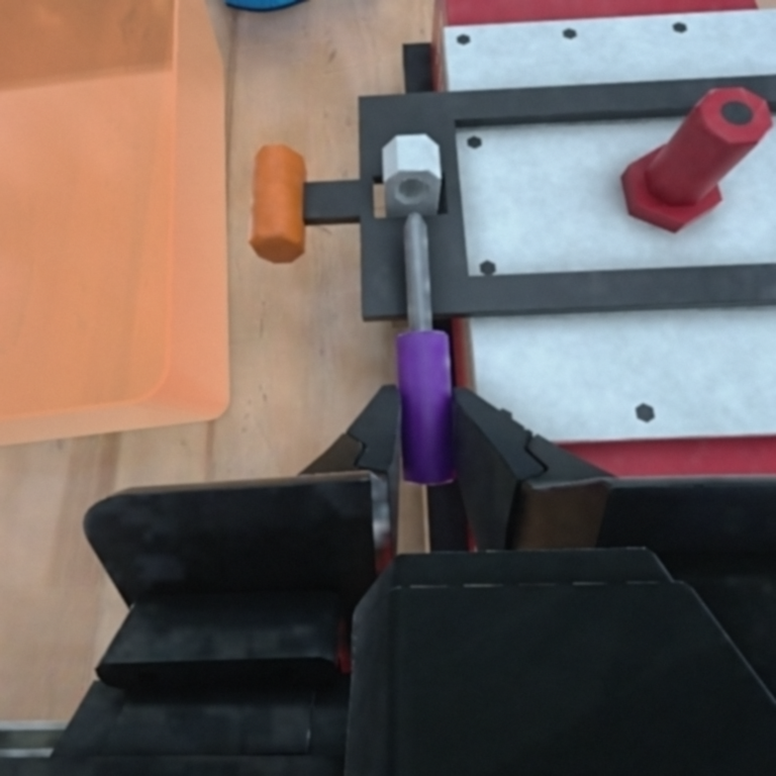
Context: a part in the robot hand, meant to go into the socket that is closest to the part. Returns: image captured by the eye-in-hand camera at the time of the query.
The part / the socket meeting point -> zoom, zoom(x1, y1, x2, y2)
zoom(320, 130, 530, 340)
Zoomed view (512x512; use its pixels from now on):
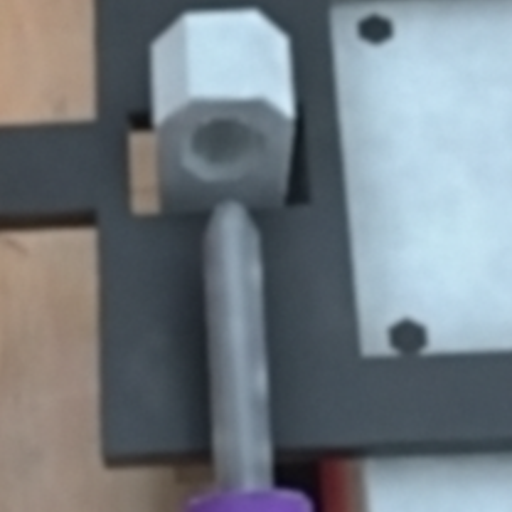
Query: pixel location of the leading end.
[229, 205]
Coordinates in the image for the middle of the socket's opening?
[223, 150]
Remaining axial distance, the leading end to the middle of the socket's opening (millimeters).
9 mm
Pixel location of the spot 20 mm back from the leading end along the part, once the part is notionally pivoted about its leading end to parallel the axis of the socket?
[237, 362]
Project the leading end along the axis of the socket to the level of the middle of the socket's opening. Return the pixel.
[225, 139]
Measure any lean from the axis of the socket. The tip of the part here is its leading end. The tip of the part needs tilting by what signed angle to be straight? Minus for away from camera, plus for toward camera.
-11°
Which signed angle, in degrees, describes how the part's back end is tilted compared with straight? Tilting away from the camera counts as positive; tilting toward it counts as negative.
+11°
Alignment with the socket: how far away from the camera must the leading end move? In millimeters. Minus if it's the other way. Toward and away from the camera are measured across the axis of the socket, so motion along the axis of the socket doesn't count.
+2
